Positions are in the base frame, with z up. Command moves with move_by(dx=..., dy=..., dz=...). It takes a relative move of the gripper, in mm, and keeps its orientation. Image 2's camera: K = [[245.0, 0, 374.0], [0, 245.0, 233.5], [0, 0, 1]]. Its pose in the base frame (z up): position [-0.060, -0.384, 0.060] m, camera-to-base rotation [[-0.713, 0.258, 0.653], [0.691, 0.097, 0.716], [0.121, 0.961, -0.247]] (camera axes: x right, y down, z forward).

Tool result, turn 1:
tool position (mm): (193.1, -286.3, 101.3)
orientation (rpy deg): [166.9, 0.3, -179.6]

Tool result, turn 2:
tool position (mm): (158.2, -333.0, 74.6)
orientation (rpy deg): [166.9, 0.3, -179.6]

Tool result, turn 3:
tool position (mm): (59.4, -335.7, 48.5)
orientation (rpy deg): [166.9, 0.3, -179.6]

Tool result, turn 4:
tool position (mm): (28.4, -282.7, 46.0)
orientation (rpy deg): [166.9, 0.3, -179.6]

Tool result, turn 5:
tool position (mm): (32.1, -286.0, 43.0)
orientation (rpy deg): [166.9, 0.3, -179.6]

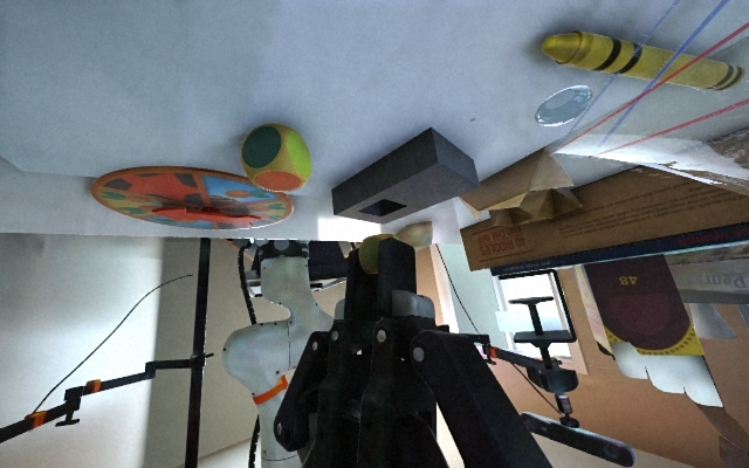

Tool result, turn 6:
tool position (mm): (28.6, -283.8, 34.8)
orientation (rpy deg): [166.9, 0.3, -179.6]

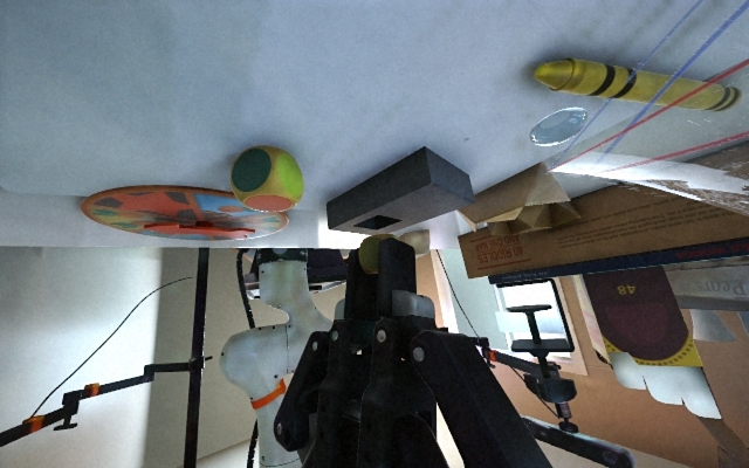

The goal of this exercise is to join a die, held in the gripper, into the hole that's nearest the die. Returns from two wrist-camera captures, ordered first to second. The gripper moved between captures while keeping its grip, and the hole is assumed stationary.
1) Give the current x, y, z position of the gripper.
(28.6, -283.8, 34.8)
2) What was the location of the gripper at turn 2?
(158.2, -333.0, 74.6)
